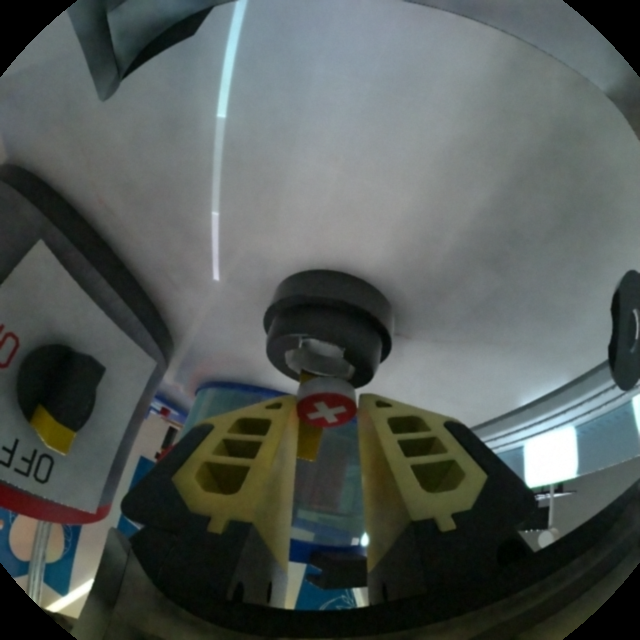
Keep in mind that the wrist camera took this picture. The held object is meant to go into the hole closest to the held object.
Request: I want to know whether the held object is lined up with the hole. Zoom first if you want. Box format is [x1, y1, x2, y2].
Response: [240, 270, 410, 440]
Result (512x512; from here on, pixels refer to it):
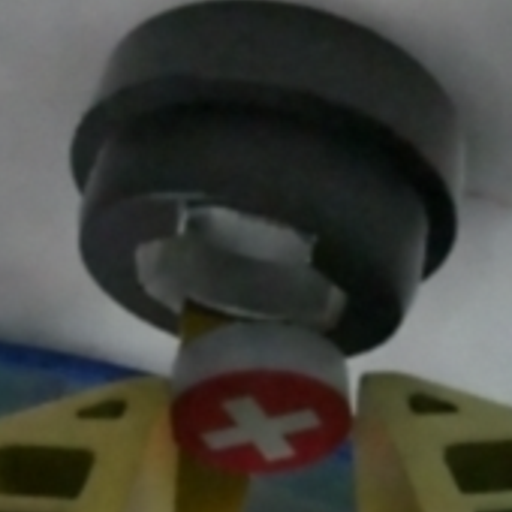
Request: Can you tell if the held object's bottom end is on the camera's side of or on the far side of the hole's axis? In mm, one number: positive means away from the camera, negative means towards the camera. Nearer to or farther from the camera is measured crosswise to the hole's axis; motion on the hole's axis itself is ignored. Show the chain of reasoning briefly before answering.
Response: Leading end at [259, 376], hole at [237, 286]
Gap along the axis ≈ 8.1 mm
Pushed straight in, it lands at [273, 319]
Its miss has a component of 23.4 px away from the camera
Scale that way ≈ 3.52 px/mm
Offset = 23.4 / 3.52 = 6.6 mm
=> 6.6
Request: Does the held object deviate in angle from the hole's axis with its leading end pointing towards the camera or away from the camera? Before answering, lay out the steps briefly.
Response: If it were straight, the held object would be seen about 69° from end-on
It's seen about 54° from end-on
Its rear end leans 69 - 54 = 15° towards the camera, so its leading end points away from the camera
=> Away
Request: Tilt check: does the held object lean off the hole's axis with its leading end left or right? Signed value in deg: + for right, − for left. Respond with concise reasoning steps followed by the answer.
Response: Leading end at [259, 376]
10 mm back along its center line: [260, 444]
If it were straight, that would be at [241, 451]
The difference has a component of 15.9 px right
At about 8.51 px/mm, that's 15.9 / 8.51 = 1.9 mm
Its rear end leans asin(1.9 / 10) = 11° that way, so its leading end points left
=> -11
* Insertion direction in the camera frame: [0.22, -0.78, 0.59]
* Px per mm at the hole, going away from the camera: 3.7
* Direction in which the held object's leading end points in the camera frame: [0.00, -0.62, 0.78]
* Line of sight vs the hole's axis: 63°
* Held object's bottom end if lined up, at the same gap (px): [221, 346]
